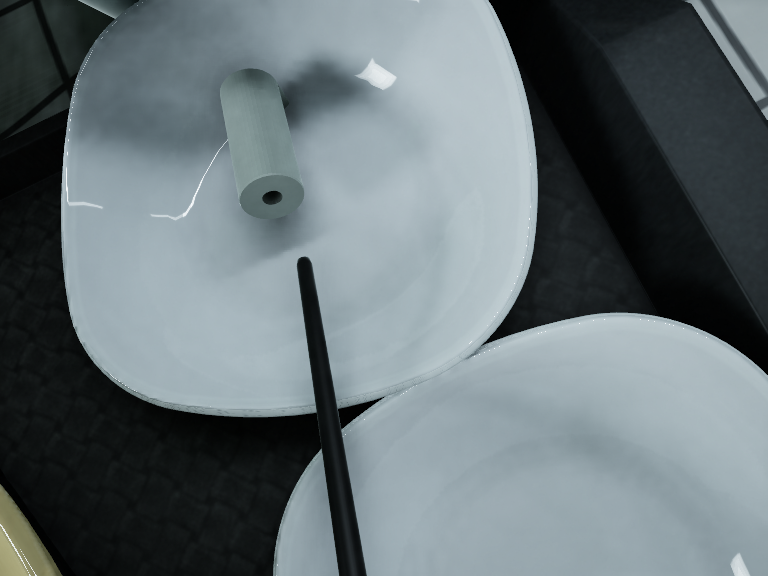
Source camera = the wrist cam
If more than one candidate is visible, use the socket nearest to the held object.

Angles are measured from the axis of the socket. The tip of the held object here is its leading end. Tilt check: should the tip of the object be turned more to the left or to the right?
left

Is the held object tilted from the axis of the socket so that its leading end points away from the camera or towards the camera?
towards

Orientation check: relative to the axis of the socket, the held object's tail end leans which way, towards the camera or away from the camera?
away

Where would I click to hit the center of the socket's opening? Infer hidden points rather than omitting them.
(272, 197)

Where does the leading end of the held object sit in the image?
(303, 258)

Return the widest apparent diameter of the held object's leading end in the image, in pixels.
15

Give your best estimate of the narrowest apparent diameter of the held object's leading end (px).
8

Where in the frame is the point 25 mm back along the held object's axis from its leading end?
(318, 351)

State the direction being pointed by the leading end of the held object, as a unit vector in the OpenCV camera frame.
[-0.19, -0.85, 0.50]

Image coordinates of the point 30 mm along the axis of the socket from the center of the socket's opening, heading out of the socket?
(293, 293)

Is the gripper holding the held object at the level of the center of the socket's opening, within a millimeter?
no

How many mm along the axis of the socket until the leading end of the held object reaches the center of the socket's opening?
20.7 mm

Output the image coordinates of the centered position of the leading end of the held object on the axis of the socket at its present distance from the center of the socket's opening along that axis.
(286, 262)

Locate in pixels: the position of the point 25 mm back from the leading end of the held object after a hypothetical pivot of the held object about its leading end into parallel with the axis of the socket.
(324, 347)

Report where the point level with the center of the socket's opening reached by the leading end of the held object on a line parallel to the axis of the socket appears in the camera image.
(288, 194)
